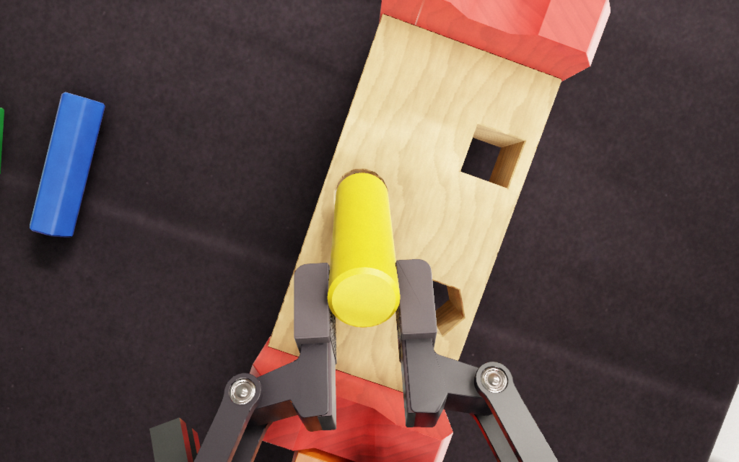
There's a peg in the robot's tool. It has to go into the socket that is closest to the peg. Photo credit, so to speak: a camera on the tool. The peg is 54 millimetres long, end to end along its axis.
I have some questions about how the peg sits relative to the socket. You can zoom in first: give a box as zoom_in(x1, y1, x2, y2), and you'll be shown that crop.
zoom_in(240, 60, 490, 310)
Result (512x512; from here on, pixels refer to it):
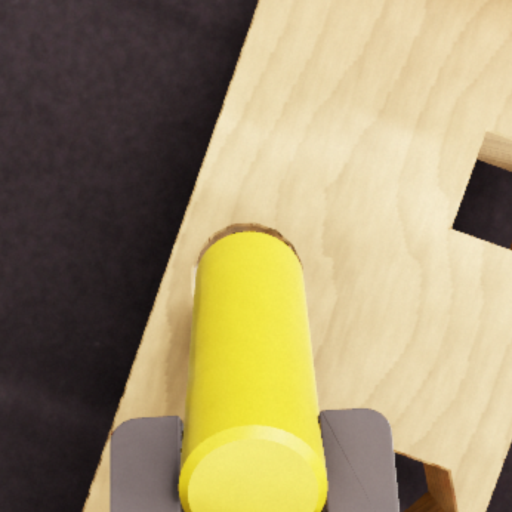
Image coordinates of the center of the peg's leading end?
[249, 279]
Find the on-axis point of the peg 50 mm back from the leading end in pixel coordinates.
[252, 472]
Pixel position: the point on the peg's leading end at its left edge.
[195, 279]
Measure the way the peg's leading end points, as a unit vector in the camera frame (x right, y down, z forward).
[-0.02, -0.47, 0.88]
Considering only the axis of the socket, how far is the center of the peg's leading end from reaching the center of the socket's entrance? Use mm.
Unclear when looking along the axis: probably 0 to 19 mm. A look from the side would settle it.
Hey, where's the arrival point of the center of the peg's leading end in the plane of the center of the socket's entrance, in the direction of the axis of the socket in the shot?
[249, 278]
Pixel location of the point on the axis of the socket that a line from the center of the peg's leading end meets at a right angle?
[247, 280]
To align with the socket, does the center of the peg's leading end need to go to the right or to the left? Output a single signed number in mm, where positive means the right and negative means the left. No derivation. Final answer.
0
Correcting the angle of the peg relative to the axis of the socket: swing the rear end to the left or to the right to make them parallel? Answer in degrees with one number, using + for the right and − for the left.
0
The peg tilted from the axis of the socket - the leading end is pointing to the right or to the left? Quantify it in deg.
0°
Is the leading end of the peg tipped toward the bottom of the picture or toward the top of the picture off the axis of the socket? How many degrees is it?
Up, 24°
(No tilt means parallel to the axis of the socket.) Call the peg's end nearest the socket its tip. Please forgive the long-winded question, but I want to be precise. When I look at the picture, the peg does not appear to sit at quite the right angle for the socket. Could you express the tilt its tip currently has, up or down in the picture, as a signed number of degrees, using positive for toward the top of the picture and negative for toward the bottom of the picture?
+24°
